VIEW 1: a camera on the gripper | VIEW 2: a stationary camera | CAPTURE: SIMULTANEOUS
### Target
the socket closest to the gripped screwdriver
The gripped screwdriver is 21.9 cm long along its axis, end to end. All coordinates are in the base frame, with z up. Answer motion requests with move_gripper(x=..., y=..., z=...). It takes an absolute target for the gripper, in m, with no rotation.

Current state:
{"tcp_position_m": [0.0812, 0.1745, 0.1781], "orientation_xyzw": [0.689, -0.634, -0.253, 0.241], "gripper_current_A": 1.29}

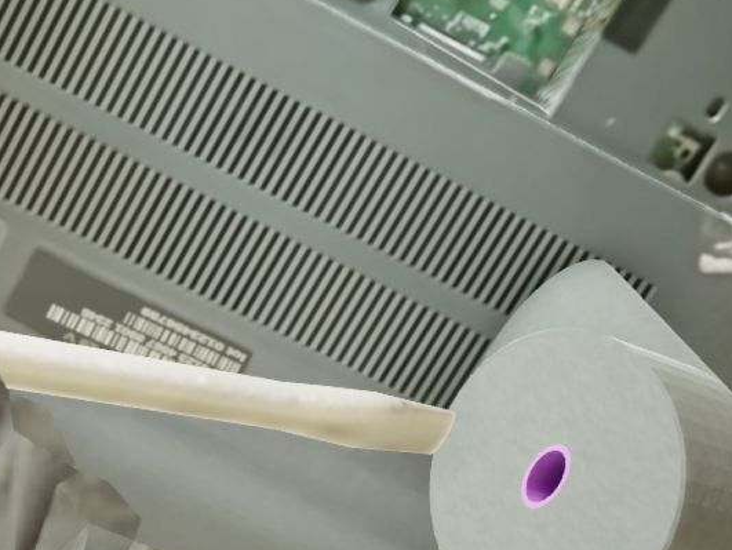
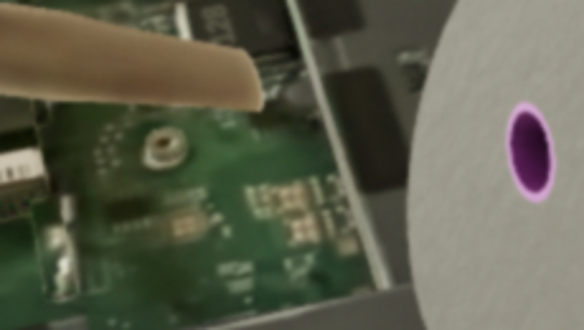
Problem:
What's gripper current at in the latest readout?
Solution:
1.29 A
